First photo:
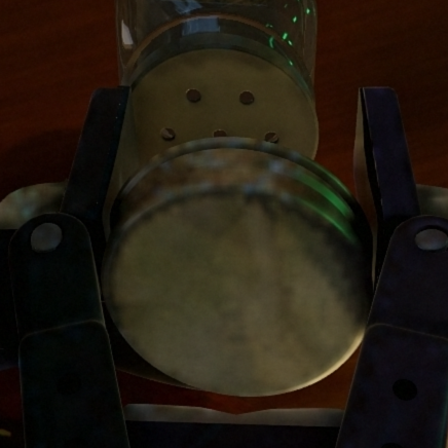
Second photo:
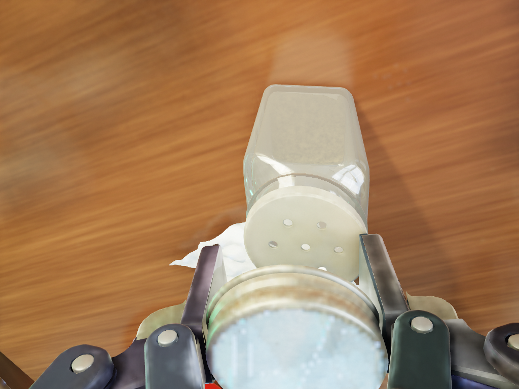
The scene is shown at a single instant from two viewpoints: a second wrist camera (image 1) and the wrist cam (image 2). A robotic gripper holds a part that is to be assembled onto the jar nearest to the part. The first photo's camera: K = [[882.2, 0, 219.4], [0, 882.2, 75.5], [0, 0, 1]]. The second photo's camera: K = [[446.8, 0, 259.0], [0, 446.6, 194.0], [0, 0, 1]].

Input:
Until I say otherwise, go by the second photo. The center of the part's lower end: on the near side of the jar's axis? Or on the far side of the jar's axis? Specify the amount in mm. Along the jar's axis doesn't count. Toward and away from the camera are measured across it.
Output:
Near side, 0.3 mm
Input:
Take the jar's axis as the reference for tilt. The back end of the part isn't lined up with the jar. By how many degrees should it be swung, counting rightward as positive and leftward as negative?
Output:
-5.4°
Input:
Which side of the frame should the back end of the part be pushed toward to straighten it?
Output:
Left
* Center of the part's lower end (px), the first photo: (241, 250)
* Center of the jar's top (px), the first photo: (219, 137)
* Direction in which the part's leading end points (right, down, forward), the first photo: [0.04, -0.49, 0.87]
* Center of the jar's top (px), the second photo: (306, 247)
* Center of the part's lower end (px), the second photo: (293, 328)
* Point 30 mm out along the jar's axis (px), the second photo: (302, 318)
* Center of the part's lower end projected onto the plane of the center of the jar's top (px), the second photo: (300, 246)
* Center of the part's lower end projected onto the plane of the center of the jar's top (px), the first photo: (228, 139)
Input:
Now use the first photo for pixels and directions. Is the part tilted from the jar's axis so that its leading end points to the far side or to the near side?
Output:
Far side
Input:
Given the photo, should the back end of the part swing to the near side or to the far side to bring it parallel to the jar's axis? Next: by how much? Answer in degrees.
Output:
Far side, 1.5°
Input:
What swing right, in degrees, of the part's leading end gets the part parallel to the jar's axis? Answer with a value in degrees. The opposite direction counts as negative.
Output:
-5.3
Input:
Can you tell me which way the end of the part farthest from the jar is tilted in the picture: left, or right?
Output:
Left
